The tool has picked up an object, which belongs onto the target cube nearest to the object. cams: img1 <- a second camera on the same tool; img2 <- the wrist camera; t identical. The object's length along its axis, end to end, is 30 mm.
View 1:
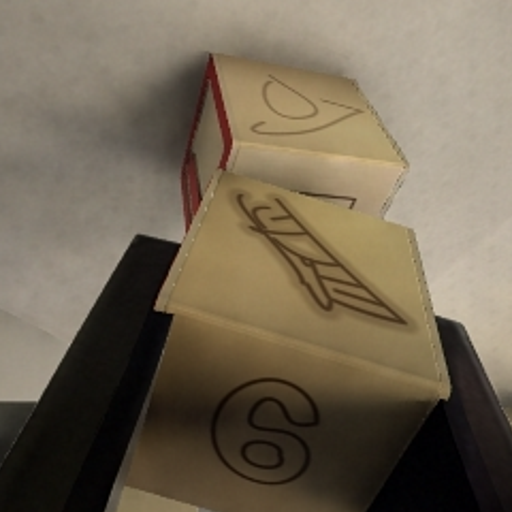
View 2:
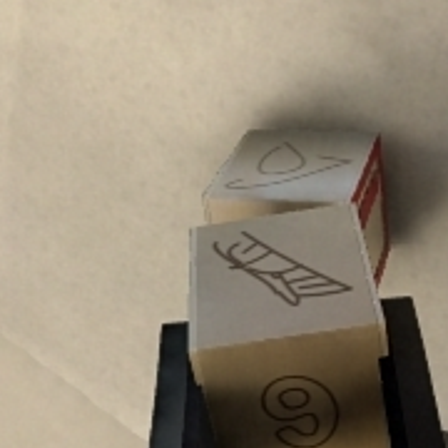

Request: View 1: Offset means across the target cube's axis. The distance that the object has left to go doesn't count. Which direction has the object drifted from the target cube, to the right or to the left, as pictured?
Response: It has drifted to the left.
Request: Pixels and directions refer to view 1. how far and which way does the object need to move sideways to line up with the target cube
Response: 4 mm right
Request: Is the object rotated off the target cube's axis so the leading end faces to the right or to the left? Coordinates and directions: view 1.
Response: right
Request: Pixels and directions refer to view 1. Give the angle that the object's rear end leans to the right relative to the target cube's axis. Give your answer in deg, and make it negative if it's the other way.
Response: -14
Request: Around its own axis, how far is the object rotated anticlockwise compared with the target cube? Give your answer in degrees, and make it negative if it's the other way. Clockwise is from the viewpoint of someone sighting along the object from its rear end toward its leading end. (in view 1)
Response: 0
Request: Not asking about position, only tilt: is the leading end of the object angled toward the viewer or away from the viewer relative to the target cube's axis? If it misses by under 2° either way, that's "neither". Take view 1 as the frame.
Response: away
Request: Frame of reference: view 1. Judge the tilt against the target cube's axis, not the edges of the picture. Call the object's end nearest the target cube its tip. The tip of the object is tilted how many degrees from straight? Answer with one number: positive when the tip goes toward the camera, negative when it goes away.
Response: -17°
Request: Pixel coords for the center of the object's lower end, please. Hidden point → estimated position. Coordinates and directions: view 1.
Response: [285, 274]
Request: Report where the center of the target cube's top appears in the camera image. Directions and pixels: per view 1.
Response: [296, 226]
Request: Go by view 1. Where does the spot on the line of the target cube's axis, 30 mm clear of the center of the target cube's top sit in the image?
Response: [352, 395]
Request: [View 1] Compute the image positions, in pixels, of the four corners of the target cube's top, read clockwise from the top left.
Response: [232, 142], [412, 166], [344, 288], [189, 281]
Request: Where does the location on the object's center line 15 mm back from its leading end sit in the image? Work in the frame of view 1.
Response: [276, 344]
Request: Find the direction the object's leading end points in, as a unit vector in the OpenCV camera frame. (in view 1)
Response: [0.11, -0.45, 0.89]
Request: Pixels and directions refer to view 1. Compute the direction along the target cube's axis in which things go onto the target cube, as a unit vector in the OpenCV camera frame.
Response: [-0.19, -0.62, 0.76]
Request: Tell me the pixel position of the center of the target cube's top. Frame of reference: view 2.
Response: [283, 265]
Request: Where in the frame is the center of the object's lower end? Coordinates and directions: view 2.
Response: [283, 276]
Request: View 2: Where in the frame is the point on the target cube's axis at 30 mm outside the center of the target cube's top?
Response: [232, 370]
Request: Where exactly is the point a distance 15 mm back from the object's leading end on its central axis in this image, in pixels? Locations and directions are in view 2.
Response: [290, 336]
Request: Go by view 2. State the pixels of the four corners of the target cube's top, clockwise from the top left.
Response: [201, 195], [350, 203], [364, 335], [222, 321]
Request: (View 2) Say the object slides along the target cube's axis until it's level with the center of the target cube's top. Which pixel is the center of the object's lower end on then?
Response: [294, 252]
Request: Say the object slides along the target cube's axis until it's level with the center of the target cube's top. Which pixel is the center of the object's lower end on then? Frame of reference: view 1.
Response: [275, 239]
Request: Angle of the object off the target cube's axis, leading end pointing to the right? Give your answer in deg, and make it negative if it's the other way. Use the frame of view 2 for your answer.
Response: -21
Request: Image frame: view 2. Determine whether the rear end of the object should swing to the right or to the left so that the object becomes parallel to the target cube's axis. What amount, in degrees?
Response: 21° left
